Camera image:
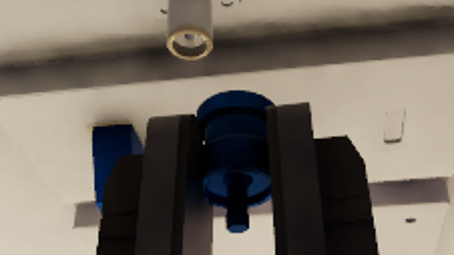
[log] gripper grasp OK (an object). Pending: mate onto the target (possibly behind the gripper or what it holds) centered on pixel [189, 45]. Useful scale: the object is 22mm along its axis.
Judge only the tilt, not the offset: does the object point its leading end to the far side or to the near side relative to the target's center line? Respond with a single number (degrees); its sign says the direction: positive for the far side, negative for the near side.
+1
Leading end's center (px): (237, 113)
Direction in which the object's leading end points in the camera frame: [0.00, -0.87, 0.50]
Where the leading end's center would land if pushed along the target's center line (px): (236, 51)
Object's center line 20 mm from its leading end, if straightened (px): (238, 218)
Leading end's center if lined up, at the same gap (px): (187, 107)
